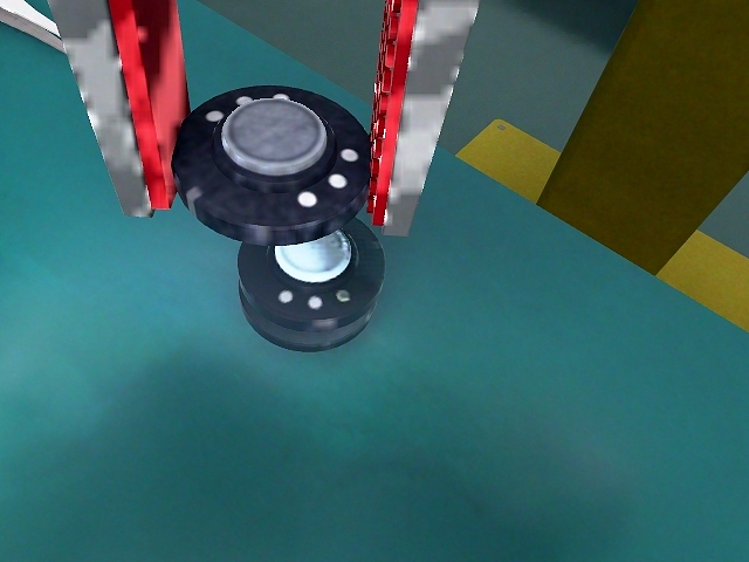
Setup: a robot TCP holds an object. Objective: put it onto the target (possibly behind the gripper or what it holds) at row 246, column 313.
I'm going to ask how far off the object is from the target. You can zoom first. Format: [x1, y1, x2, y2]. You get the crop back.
[50, 50, 400, 400]
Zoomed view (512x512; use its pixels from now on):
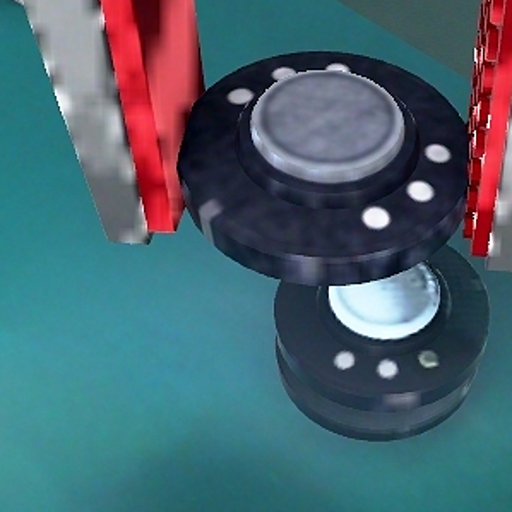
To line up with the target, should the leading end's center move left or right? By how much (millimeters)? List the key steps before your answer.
Leading end at [330, 175], target at [385, 286]
Gap along the axis ≈ 30.1 mm
Pushed straight on, it lands at [334, 315]
Its miss has a component of 50.1 px left
Scale that way ≈ 6.31 px/mm
Offset = 50.1 / 6.31 = 7.9 mm
Answer: Right, 7.9 mm
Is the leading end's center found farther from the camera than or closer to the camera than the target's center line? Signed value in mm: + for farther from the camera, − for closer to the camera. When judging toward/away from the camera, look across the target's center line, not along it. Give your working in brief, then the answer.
Leading end at [330, 175], target at [385, 286]
Gap along the axis ≈ 30.1 mm
Pushed straight on, it lands at [334, 315]
Its miss has a component of 29.6 px closer to the camera
Scale that way ≈ 4.96 px/mm
Offset = 29.6 / 4.96 = 6.0 mm
Answer: -6.0
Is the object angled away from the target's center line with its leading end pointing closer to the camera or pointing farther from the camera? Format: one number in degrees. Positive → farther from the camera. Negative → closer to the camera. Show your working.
If it were straight, the object would be seen about 46° from end-on
It's seen about 44° from end-on
Its back end leans 46 - 44 = 2° closer to the camera, so its leading end points farther from the camera
Answer: 2
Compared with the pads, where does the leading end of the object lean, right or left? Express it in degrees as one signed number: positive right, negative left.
-1
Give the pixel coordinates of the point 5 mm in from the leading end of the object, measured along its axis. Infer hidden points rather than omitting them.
[329, 146]
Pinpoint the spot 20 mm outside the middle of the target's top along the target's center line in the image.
[389, 199]
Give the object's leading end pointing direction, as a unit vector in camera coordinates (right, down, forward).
[-0.13, 0.55, 0.83]
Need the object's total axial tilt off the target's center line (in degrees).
2°
